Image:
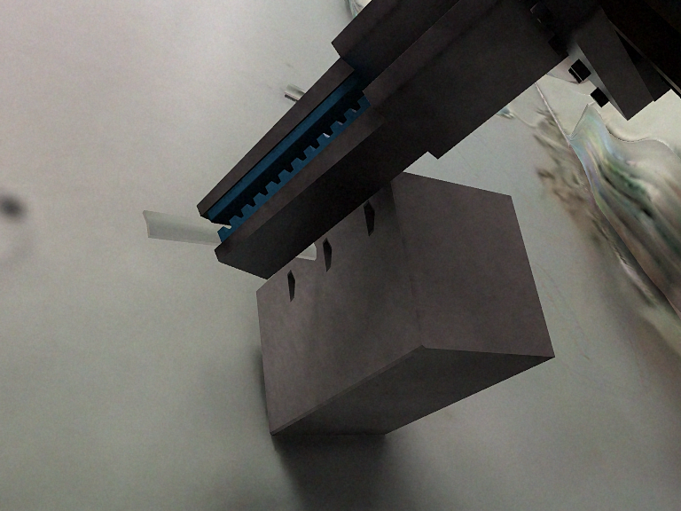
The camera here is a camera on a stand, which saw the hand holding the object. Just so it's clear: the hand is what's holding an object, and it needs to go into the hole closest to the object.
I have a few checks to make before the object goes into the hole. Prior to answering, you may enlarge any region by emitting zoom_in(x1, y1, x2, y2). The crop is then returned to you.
zoom_in(260, 200, 360, 300)
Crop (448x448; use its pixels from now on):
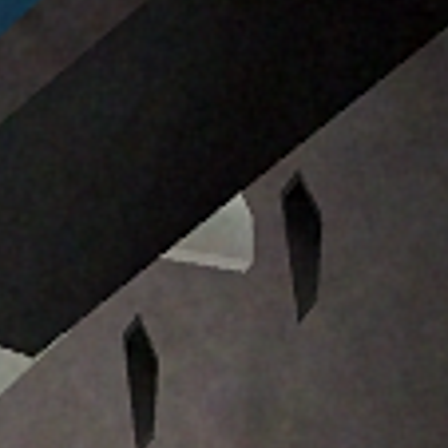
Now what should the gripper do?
Swing the object's rear end 12 degrees further from the camera, pivoting on its leading end. Shift the object 0.0026 m nearer to the camera. Then slide it straight in.
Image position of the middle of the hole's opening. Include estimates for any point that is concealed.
(305, 239)
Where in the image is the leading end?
(245, 227)
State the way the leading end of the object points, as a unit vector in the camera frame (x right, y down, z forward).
[0.72, 0.12, 0.68]
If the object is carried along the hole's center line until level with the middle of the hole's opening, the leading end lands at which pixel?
(283, 232)
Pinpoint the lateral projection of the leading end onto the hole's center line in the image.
(266, 234)
